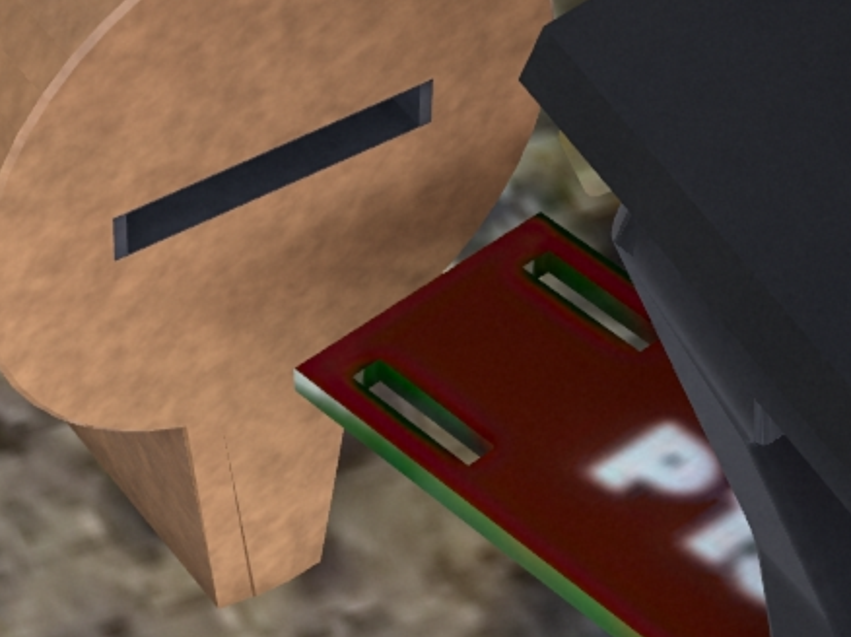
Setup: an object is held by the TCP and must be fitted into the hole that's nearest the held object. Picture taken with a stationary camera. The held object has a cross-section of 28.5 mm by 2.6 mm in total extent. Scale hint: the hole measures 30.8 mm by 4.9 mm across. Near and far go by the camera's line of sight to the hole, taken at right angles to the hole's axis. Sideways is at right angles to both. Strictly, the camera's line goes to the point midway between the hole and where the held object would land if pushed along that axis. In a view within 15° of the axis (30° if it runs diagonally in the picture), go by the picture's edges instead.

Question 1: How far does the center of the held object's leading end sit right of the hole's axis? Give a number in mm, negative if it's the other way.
1.6
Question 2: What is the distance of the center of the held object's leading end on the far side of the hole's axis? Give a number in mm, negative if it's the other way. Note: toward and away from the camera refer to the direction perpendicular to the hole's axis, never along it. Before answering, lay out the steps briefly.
Leading end at (419, 299), hole at (274, 169)
Gap along the axis ≈ 22.4 mm
Pushed straight in, it lands at (279, 147)
Its miss has a component of 13.4 px toward the camera
Scale that way ≈ 6.84 px/mm
Offset = 13.4 / 6.84 = 2.0 mm
Answer: -2.0
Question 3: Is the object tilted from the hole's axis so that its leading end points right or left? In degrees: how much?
9° left
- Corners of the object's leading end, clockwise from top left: (293, 368), (540, 211), (539, 233), (294, 390)
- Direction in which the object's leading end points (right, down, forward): [-0.62, -0.52, 0.59]
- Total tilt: 10°
